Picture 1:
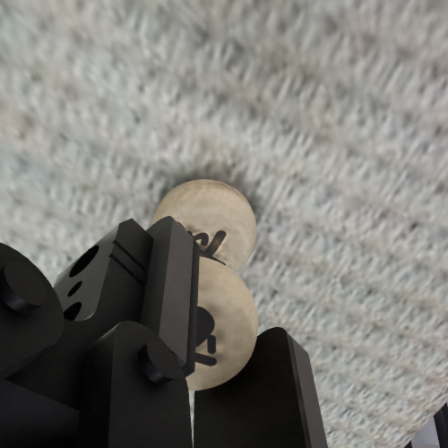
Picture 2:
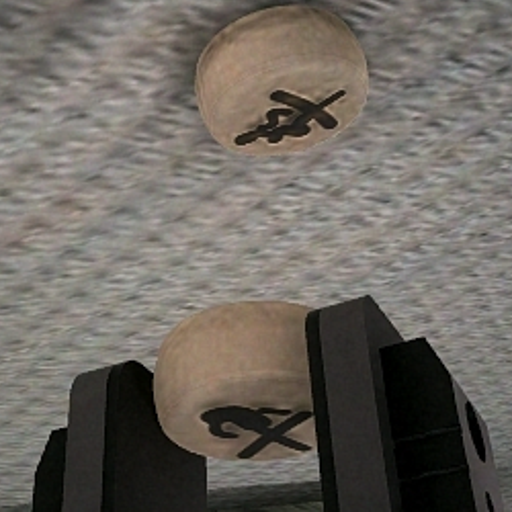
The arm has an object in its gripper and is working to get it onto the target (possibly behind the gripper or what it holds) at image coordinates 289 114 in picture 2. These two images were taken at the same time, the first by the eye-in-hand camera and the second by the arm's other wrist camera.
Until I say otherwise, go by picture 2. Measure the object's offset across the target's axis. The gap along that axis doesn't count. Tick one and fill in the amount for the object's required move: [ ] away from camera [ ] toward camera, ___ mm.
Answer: Away from camera, 5.6 mm

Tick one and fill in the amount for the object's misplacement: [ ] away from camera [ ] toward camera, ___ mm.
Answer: Toward camera, 5.6 mm

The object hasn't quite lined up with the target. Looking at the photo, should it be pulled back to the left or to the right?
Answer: It should be pulled back to the right.

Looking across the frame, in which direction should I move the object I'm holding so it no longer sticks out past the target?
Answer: To the right.

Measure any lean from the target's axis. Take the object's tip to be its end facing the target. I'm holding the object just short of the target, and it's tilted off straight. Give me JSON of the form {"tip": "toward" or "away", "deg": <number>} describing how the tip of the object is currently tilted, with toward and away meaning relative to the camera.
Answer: {"tip": "away", "deg": 8}

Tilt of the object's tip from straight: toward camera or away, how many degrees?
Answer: Away, 8°

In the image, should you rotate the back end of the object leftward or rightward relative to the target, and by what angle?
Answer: Rightward, 8°

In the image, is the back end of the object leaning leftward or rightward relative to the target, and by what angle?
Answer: Leftward, 8°

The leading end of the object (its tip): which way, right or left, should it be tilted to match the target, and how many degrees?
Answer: Left, 8°
